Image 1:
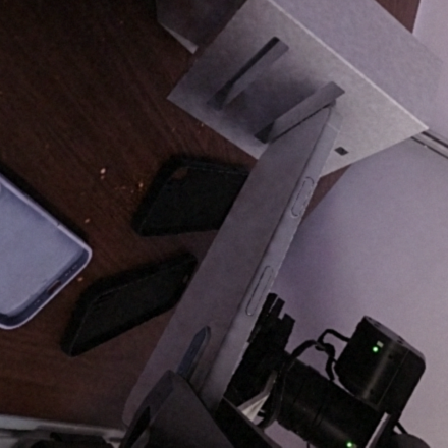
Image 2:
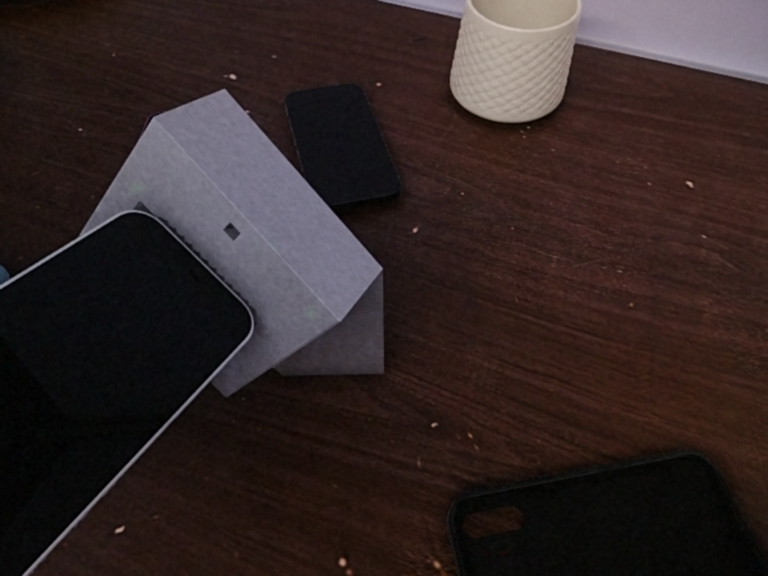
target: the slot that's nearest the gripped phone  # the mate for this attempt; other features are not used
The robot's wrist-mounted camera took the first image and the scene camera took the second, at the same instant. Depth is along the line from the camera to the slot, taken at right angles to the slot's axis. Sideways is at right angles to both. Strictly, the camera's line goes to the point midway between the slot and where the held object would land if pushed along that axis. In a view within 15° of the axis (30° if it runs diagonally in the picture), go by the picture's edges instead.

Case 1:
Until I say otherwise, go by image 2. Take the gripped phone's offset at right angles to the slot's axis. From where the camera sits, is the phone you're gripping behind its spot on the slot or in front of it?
In front
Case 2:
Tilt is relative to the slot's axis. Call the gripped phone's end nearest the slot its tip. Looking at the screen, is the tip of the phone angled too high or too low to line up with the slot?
Too high
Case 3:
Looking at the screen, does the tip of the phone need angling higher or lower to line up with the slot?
Lower
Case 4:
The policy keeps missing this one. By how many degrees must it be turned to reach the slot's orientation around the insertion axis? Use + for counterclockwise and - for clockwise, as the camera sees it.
-2°
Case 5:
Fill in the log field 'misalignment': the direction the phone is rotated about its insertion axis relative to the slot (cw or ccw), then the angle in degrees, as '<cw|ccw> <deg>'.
ccw 2
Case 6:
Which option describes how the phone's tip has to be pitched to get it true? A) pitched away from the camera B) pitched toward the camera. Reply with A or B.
A
